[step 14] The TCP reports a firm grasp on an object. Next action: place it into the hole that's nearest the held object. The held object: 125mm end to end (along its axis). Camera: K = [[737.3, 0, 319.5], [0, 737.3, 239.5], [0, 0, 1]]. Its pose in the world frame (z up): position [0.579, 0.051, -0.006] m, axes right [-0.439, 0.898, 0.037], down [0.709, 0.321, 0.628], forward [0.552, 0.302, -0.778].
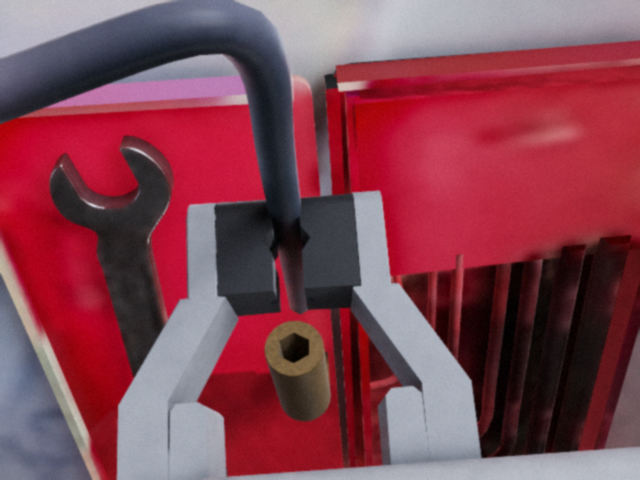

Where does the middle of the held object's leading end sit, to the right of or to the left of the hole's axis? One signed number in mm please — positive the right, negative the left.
4.2
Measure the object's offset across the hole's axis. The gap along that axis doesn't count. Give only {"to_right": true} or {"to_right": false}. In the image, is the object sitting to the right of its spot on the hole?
{"to_right": true}
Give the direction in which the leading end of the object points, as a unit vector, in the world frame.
[0.75, 0.41, -0.53]
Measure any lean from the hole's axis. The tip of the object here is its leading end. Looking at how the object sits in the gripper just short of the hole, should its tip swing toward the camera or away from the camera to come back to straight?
Its tip should swing 11° toward the camera.
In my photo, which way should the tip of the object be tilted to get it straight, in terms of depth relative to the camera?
Toward the camera
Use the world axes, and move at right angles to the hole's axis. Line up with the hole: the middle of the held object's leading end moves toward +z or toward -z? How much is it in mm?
+z, 0.7 mm
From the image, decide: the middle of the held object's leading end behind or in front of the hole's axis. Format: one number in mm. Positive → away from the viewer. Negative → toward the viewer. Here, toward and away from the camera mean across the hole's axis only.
0.1
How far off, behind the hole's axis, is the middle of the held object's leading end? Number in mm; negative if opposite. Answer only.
0.1
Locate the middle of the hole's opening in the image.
(293, 347)
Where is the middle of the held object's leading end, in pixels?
(300, 302)
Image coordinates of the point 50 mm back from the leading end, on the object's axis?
(288, 238)
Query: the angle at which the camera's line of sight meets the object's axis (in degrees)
15 degrees
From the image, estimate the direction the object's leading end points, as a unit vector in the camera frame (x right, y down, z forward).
[0.02, 0.33, 0.94]
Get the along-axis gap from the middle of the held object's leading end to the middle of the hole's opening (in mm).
27.6 mm
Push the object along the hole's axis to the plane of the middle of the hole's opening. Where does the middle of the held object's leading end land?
(307, 344)
